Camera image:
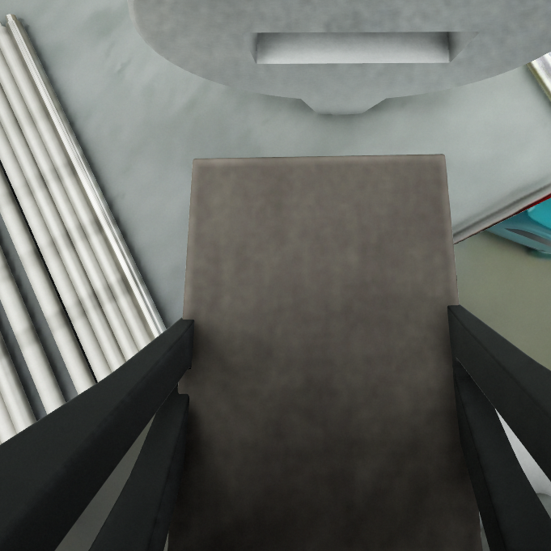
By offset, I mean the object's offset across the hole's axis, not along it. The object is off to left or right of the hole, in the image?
Left
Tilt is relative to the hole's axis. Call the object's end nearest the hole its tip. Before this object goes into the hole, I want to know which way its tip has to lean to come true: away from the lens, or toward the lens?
Toward the lens
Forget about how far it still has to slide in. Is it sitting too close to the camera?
Yes
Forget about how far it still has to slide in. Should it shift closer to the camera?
No
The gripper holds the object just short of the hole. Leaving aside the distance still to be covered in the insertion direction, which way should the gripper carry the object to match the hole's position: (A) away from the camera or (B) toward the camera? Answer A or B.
A
